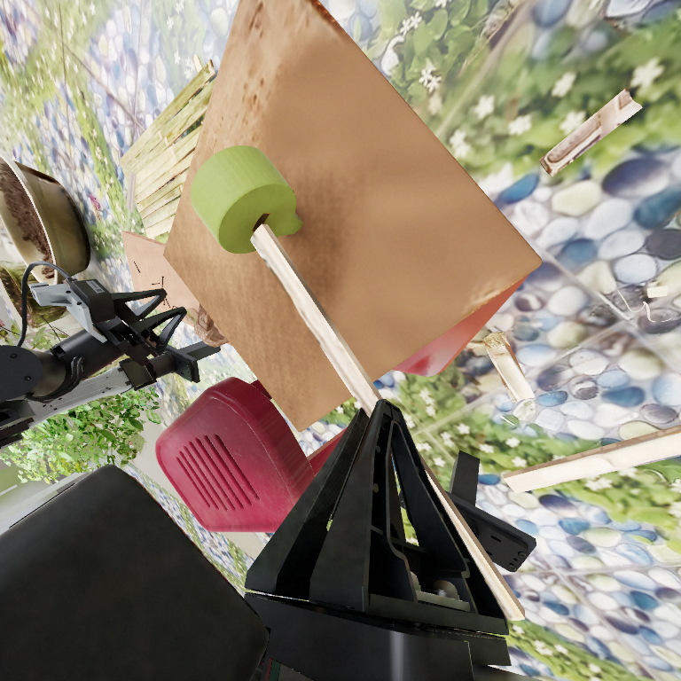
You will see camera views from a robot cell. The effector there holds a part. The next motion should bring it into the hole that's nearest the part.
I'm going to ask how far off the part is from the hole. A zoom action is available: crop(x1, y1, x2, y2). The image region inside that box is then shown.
crop(200, 190, 310, 300)
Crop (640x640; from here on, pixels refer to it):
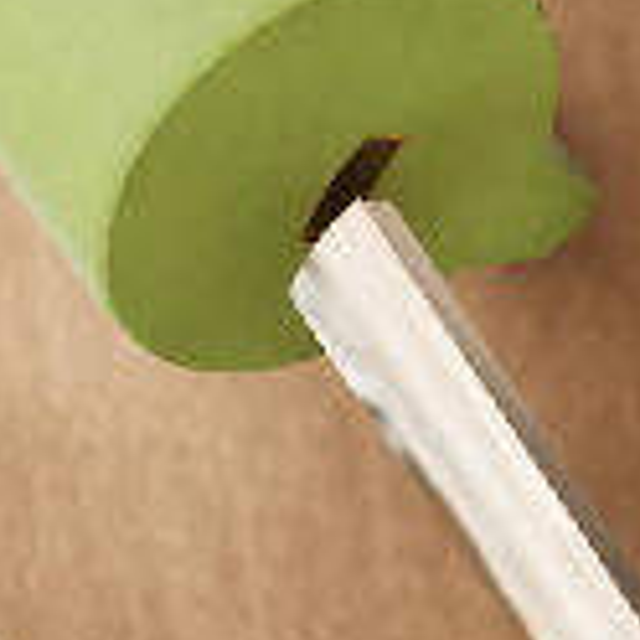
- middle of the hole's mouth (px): [347, 192]
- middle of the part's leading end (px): [334, 249]
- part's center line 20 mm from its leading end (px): [450, 423]
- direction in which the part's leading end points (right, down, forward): [-0.55, -0.83, 0.04]
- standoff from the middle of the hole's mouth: 6.0 mm
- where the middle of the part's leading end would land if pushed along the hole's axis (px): [297, 199]
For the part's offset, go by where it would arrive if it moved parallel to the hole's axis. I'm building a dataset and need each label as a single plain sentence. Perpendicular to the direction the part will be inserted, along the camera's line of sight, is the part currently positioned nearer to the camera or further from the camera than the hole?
It is positioned nearer to the camera.
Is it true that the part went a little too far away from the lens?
No
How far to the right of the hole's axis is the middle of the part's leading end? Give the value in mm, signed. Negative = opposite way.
-4.3
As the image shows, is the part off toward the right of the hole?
No
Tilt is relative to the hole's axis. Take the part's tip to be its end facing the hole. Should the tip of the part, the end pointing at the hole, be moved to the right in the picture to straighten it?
No
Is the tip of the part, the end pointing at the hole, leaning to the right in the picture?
Yes
